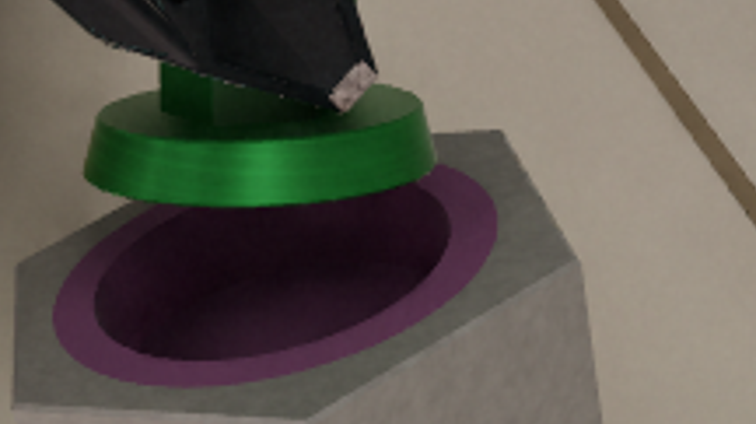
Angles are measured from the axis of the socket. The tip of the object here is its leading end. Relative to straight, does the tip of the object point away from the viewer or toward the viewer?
toward
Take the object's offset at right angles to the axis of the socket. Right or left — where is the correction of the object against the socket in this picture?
Left
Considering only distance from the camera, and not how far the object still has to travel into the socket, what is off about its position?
It is too far from the camera
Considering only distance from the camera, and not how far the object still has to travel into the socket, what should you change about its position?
Move it closer to the camera
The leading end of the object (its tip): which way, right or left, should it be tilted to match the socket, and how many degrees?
Right, 13°
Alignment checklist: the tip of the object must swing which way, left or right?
right
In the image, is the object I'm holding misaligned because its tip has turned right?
No
